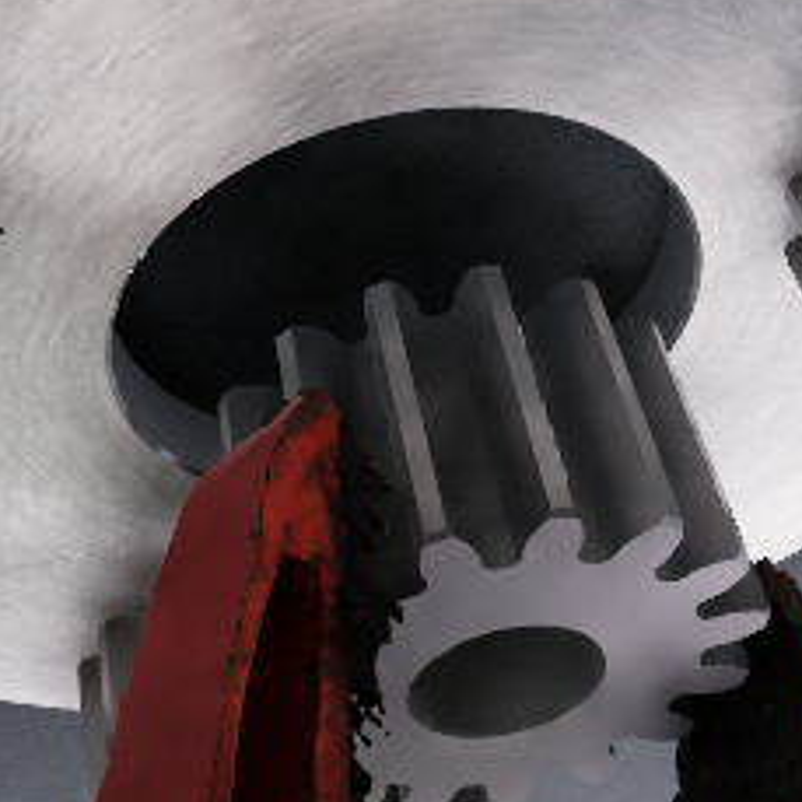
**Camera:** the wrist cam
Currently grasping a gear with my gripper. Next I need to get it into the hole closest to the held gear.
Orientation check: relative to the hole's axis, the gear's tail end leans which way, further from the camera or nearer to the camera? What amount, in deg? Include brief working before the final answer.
If it were straight, the gear would be seen about 56° from end-on
It's seen about 51° from end-on
Its tail end leans 56 - 51 = 5° nearer to the camera, so its leading end points further from the camera
Final answer: 5° nearer

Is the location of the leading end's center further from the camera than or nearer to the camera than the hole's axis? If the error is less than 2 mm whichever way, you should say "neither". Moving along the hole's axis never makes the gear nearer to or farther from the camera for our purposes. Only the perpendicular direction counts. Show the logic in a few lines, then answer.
Leading end at [446, 437], hole at [412, 333]
Gap along the axis ≈ 4.4 mm
Pushed straight in, it lands at [435, 398]
Its miss has a component of 68.5 px further from the camera
Scale that way ≈ 6.78 px/mm
Offset = 68.5 / 6.78 = 10.1 mm
Final answer: Further

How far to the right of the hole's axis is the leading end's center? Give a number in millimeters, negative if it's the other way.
0.5

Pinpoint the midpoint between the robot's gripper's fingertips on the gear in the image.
[512, 519]

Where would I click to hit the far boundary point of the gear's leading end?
[479, 568]

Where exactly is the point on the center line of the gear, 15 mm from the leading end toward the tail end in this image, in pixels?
[480, 575]

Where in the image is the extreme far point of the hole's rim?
[453, 486]

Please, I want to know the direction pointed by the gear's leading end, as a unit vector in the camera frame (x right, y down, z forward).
[-0.19, -0.70, 0.69]

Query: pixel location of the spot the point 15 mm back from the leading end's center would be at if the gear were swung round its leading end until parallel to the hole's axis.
[484, 583]

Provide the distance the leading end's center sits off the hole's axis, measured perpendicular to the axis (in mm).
10.1
